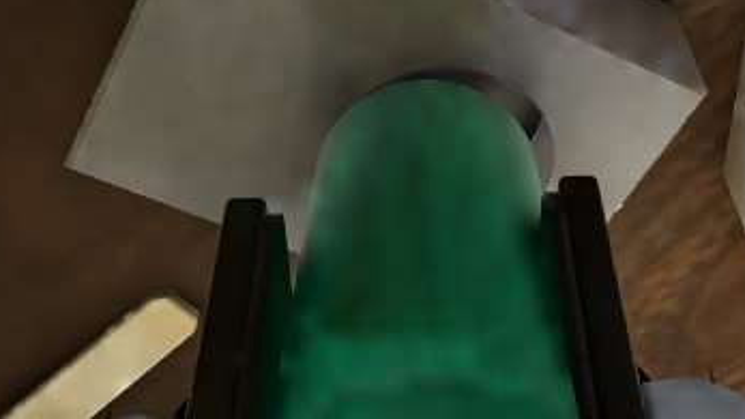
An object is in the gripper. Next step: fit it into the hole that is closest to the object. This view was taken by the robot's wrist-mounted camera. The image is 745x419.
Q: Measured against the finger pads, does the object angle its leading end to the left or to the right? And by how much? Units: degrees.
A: 0°

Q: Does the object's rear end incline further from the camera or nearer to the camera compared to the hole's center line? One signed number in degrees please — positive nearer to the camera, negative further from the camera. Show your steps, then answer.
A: Leading end at [426, 177]
30 mm back along its center line: [428, 311]
If it were straight, that would be at [430, 345]
The difference has a component of 31.8 px nearer to the camera
At about 6.66 px/mm, that's 31.8 / 6.66 = 4.8 mm
Its rear end leans asin(4.8 / 30) = 9° that way, so its leading end points further from the camera
=> 9

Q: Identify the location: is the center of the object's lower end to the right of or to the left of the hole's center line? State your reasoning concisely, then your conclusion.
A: Leading end at [426, 177], hole at [444, 160]
Gap along the axis ≈ 5.8 mm
Pushed straight in, it lands at [426, 152]
Its miss has a component of 18.3 px to the left
Scale that way ≈ 7.24 px/mm
Offset = 18.3 / 7.24 = 2.5 mm
=> left

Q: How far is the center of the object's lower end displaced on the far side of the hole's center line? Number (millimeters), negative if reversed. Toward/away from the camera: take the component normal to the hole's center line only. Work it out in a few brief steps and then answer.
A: Leading end at [426, 177], hole at [444, 160]
Gap along the axis ≈ 5.8 mm
Pushed straight in, it lands at [426, 152]
Its miss has a component of 9.3 px nearer to the camera
Scale that way ≈ 5.84 px/mm
Offset = 9.3 / 5.84 = 1.6 mm
=> -1.6
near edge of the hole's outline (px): [442, 67]
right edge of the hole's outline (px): [554, 156]
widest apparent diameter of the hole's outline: 220 px
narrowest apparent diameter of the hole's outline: 177 px
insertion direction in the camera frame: [-0.03, -0.51, 0.86]
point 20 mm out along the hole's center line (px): [449, 258]
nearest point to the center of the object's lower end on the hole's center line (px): [445, 186]
